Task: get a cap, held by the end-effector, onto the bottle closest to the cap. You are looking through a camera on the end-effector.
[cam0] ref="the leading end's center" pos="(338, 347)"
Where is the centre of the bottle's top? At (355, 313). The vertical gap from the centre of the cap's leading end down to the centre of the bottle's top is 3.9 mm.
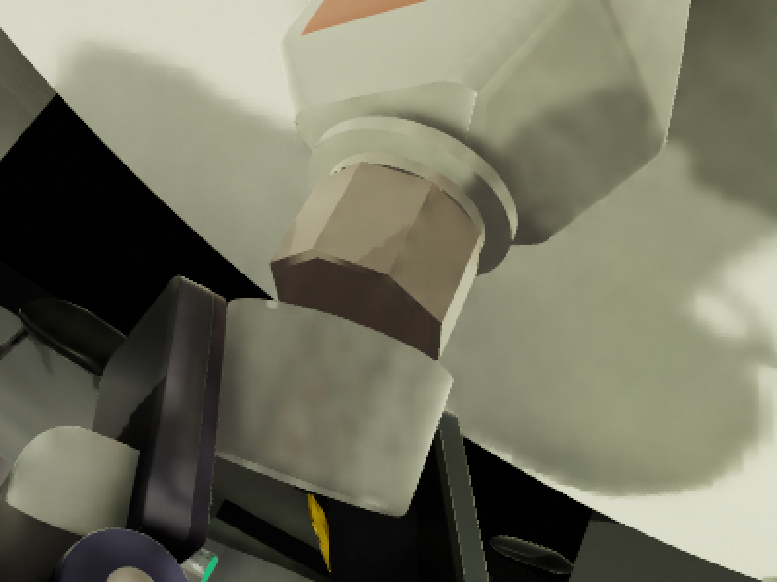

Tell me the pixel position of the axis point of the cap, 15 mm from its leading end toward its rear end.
(298, 458)
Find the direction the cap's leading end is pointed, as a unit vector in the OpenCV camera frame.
[0.35, -0.89, 0.31]
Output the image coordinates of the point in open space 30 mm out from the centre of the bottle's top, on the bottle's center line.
(244, 523)
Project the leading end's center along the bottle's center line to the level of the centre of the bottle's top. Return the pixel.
(351, 322)
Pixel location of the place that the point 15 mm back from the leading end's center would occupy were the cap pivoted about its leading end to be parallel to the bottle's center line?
(286, 447)
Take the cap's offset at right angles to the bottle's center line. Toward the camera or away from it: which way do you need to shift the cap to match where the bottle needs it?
Toward
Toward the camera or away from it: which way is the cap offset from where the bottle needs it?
Away
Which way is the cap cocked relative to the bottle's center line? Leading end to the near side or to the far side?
near side
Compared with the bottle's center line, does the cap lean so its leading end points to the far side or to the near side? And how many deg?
near side, 12.1 deg
